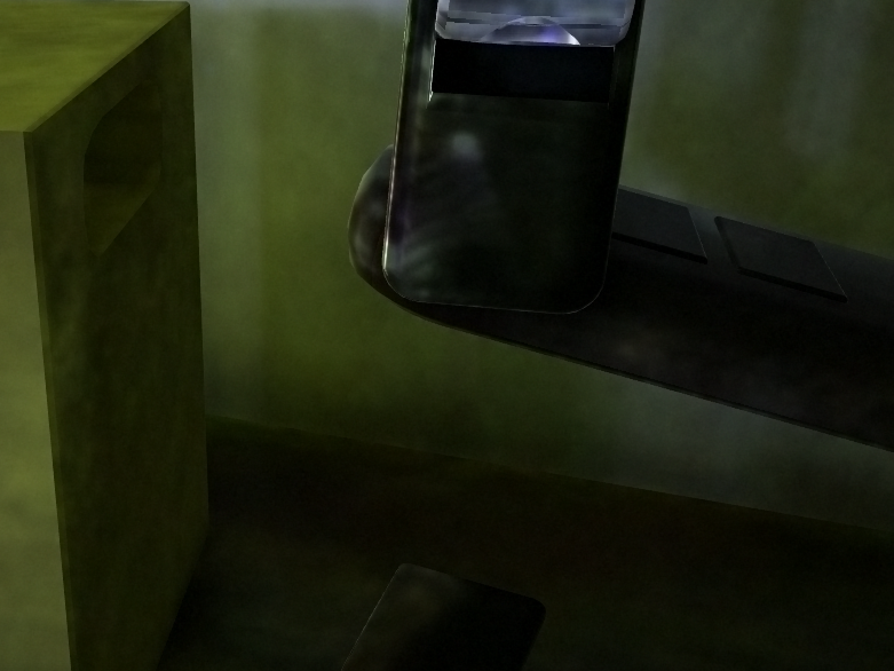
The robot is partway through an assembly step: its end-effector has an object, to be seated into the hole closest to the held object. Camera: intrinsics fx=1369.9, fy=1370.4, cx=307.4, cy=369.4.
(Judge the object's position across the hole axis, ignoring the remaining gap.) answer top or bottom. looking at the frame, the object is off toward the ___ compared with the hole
bottom
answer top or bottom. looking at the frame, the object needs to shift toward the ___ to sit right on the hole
top
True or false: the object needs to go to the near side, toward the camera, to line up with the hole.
False
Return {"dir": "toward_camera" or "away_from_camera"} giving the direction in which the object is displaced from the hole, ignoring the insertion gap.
{"dir": "toward_camera"}
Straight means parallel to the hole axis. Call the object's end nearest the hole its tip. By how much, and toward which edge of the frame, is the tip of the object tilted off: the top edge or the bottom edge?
13° toward the top edge
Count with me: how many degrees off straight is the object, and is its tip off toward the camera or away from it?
4 degrees, toward the camera.
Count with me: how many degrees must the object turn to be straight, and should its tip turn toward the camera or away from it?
4 degrees, away from the camera.
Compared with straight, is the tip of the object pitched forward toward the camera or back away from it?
The tip is pitched forward toward the camera.
